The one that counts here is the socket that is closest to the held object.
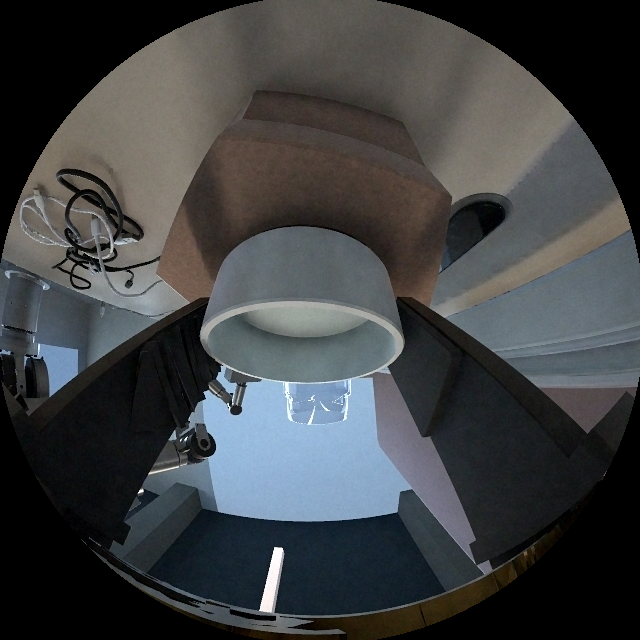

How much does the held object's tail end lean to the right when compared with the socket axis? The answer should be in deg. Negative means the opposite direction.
-1

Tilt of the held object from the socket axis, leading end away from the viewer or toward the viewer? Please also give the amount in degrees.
away, 1 degree

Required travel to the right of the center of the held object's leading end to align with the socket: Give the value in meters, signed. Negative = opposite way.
0.0001

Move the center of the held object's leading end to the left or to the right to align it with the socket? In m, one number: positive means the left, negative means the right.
-0.0001

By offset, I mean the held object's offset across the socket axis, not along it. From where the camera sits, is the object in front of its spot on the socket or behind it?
in front

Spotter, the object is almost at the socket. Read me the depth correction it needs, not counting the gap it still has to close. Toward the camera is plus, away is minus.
-7.6 mm

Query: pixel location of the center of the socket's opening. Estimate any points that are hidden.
(303, 289)

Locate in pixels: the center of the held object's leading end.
(303, 294)

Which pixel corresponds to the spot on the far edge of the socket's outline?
(302, 327)

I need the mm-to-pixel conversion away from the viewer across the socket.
1.3

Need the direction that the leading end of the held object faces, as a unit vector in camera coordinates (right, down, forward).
[-0.01, -0.86, 0.51]

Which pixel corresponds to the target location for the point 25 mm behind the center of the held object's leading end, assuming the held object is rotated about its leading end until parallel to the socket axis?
(302, 353)

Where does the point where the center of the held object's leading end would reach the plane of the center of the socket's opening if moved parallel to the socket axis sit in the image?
(303, 279)

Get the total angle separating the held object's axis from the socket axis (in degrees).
2 degrees

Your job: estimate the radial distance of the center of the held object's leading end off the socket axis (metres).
0.0076 m
